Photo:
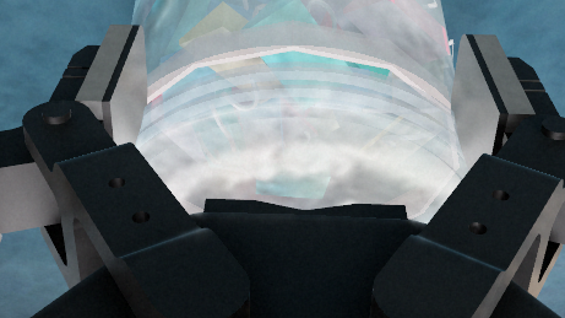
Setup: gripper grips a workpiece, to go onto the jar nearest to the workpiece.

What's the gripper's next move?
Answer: Swing the workpiece's tail end 4.4° to the far side, pivoting on its leading end. Then guide it straight on.

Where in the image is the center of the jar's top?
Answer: (288, 166)

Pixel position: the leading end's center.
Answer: (294, 203)

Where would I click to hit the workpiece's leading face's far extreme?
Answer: (295, 303)

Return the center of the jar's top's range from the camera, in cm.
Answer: 21.7 cm

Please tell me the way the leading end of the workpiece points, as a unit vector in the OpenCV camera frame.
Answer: [0.03, -0.71, 0.70]

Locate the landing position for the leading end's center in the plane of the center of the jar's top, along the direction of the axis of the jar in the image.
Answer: (293, 165)
